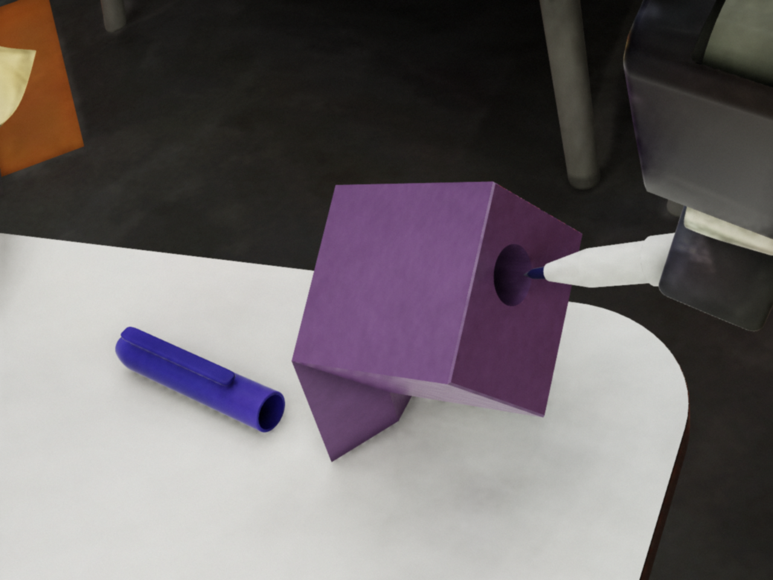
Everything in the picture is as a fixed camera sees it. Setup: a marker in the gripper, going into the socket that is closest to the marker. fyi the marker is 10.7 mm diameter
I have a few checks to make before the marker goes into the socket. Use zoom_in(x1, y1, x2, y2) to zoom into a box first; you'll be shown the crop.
zoom_in(430, 150, 700, 420)
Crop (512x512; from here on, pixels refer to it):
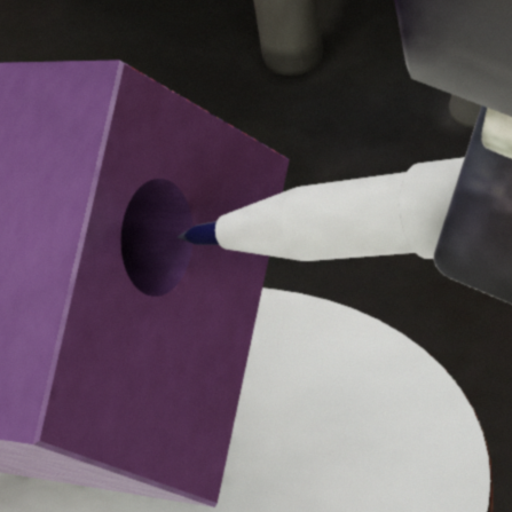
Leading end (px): (176, 237)
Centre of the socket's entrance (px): (157, 237)
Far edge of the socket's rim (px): (193, 239)
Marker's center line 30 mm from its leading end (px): (394, 213)
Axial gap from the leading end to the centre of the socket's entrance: 3.0 mm
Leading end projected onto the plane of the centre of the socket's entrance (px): (156, 236)
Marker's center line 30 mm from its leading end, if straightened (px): (391, 248)
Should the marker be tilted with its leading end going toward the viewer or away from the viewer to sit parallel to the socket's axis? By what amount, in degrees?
Away, 1.1 deg
